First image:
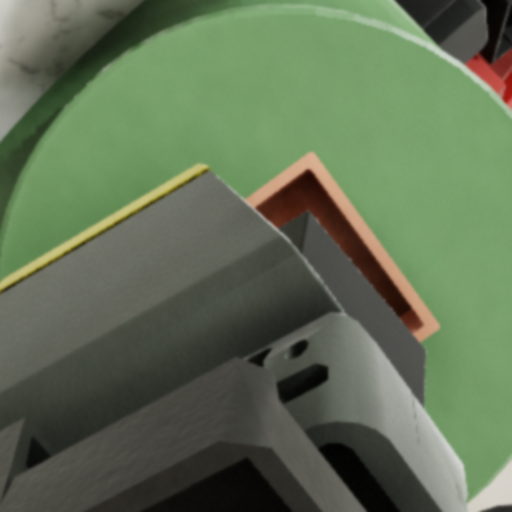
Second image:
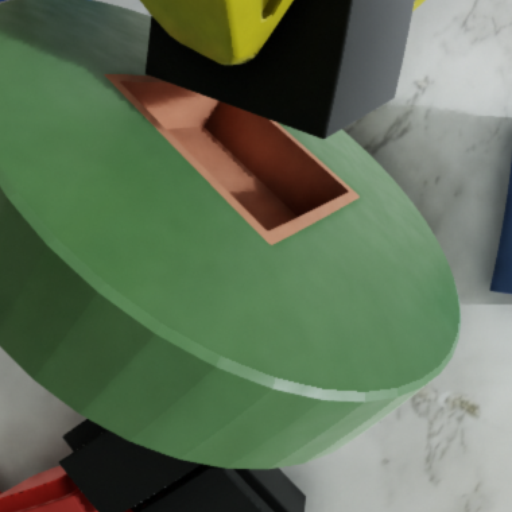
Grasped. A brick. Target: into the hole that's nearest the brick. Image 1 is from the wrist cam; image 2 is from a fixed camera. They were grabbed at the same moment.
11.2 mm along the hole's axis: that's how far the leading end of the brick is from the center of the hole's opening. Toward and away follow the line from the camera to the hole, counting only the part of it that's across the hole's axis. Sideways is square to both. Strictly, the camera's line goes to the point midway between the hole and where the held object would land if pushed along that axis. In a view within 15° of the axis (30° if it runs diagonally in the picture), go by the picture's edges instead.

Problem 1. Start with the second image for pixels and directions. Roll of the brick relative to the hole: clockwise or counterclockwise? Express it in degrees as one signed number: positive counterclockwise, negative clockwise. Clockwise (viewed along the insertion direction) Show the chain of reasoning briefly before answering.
Across its leading end, its midline runs from [203, 62] to [366, 116]
Matched to the hole, that would run from [204, 62] to [365, 116]
So it's rolled about 1° counterclockwise
Answer: 1

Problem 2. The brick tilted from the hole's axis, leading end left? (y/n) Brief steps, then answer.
Leading end at [278, 87]
10 mm back along its center line: [288, 27]
If it were straight, that would be at [311, 36]
The difference has a component of 23.6 px left
At about 6.23 px/mm, that's 23.6 / 6.23 = 3.8 mm
Its tail end leans asin(3.8 / 10) = 22° that way, so its leading end points right
Answer: No
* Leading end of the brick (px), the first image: [289, 326]
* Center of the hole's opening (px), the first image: [286, 306]
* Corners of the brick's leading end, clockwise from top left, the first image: [152, 303], [308, 209], [427, 350], [272, 429]
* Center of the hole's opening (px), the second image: [244, 141]
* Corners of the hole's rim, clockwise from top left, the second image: [118, 81], [229, 85], [349, 191], [267, 231]
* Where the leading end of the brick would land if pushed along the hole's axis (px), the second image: [243, 140]
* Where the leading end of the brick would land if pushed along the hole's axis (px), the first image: [284, 307]

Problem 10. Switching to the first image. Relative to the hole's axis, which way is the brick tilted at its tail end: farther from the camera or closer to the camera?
Farther

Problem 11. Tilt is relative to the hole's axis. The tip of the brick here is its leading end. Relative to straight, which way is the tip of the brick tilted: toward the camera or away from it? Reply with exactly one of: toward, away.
toward
